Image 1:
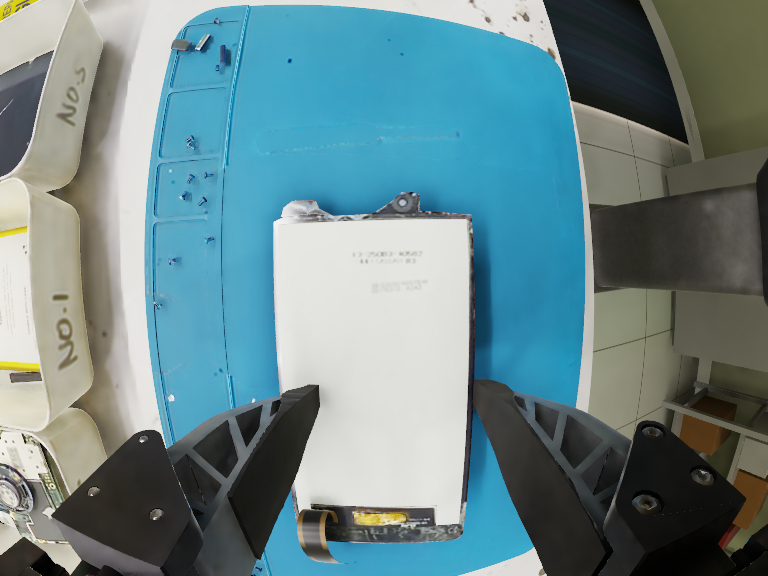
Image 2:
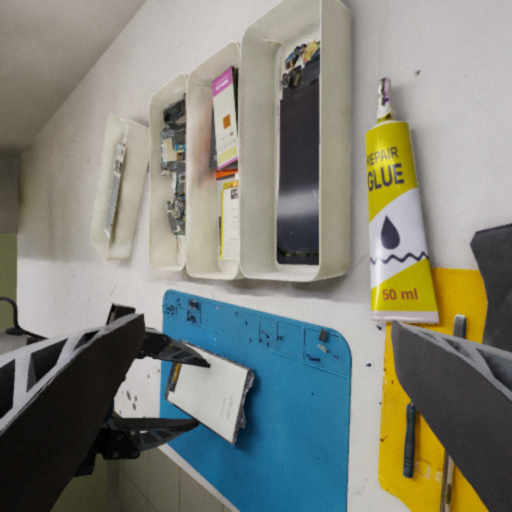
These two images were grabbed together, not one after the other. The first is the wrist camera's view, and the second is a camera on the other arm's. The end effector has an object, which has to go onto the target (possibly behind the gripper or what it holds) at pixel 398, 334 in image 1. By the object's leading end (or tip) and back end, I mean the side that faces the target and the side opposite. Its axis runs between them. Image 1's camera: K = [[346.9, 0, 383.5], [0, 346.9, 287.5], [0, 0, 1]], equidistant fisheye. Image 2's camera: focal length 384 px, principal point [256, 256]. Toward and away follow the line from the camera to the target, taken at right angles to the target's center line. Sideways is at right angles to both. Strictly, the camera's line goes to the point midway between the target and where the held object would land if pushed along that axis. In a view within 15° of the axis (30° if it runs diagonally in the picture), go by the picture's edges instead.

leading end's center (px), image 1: [375, 413]
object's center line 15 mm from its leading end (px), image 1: [373, 430]
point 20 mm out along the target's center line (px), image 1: [414, 344]
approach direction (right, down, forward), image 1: [-0.22, -0.04, 0.97]
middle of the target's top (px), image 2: [227, 400]
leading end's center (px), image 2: [201, 383]
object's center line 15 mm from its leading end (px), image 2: [189, 383]
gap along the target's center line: 16 mm
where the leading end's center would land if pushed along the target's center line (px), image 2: [213, 381]
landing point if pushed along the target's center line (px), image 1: [367, 399]
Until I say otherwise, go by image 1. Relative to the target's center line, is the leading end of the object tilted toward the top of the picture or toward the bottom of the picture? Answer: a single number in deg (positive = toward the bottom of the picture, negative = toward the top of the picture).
1
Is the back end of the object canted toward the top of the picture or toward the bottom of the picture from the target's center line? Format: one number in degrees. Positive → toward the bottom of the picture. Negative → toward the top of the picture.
-1
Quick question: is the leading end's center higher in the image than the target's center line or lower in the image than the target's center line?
lower
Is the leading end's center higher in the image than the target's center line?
no
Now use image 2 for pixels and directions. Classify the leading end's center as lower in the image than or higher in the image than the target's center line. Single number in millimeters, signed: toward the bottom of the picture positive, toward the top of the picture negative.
-23
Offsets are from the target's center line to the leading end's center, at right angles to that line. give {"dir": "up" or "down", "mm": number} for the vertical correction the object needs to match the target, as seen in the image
{"dir": "down", "mm": 23}
